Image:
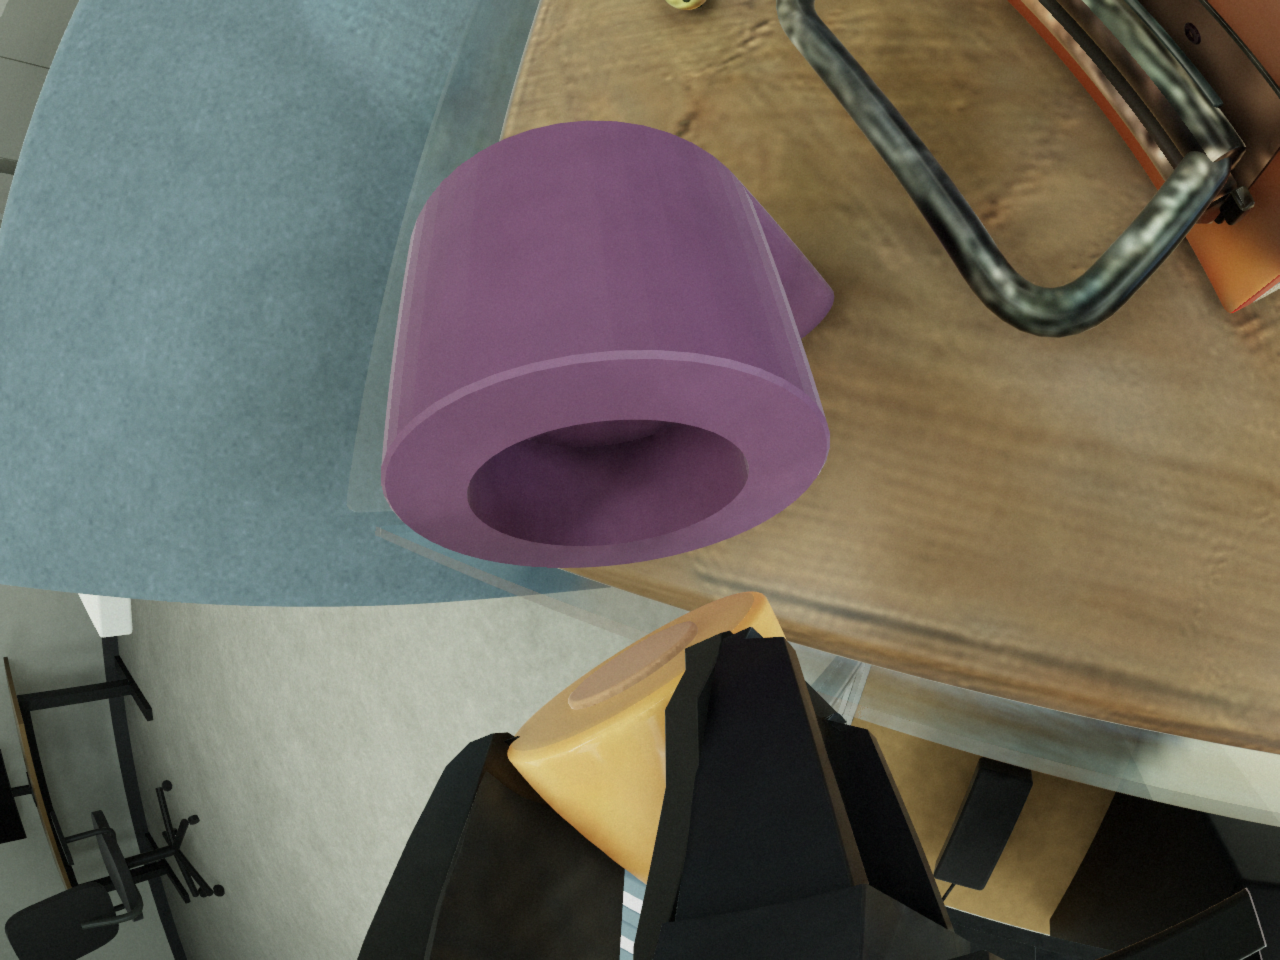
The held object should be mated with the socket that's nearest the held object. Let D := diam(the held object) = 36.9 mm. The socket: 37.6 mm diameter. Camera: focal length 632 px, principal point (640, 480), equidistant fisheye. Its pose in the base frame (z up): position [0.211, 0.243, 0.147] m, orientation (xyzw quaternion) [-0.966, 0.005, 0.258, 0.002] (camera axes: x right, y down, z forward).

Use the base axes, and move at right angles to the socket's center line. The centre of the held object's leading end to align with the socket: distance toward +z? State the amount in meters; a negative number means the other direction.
+0.0003
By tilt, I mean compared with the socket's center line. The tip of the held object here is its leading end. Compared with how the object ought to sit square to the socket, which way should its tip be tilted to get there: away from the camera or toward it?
Away from the camera
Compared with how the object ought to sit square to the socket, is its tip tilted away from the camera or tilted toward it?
Toward it
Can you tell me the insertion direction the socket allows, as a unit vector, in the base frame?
[-0.31, 0.89, -0.32]
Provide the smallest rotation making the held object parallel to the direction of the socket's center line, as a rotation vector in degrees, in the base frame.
[-28, -13, -10]
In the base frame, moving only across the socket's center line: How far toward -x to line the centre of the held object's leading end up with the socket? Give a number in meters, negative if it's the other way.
-0.0004
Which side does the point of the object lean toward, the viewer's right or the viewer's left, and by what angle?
The viewer's left, 26°
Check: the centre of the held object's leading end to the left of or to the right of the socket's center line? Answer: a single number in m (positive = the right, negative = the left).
-0.0002
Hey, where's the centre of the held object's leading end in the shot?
(626, 661)
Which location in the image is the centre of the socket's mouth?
(609, 494)
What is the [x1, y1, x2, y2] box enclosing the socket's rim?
[467, 419, 748, 545]
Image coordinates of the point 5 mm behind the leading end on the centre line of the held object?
(647, 694)
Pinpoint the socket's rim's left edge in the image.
(471, 509)
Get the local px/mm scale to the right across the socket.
7.5
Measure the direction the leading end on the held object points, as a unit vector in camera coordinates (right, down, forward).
[-0.53, -0.85, 0.06]
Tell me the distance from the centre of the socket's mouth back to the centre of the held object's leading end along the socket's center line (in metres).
0.0223 m
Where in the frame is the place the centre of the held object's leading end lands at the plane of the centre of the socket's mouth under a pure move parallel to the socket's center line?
(607, 496)
